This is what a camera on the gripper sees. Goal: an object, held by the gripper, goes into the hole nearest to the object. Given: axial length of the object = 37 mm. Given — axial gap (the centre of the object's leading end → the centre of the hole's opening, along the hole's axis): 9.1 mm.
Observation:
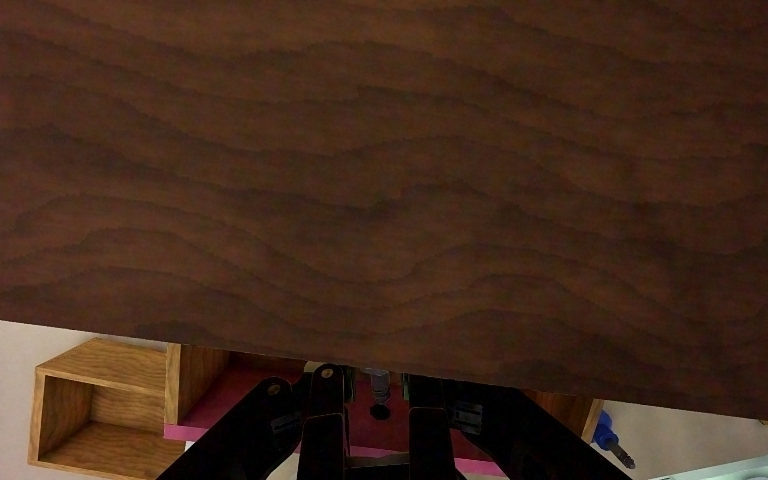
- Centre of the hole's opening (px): (380,410)
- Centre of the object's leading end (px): (382,401)
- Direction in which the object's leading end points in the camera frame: [0.06, 0.98, 0.18]
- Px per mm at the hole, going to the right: 1.8
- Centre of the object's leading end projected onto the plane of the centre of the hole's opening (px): (379,416)
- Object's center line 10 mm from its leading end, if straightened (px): (385,385)
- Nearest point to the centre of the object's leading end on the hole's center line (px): (383,396)
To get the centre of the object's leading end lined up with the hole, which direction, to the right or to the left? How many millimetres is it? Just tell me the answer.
0.0 mm
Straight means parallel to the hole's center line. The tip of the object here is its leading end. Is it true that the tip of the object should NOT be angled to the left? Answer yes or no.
no
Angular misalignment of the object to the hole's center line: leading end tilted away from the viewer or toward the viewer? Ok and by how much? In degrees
2.3° away
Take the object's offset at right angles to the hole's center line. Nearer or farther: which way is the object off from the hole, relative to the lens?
Nearer
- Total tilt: 13.0°
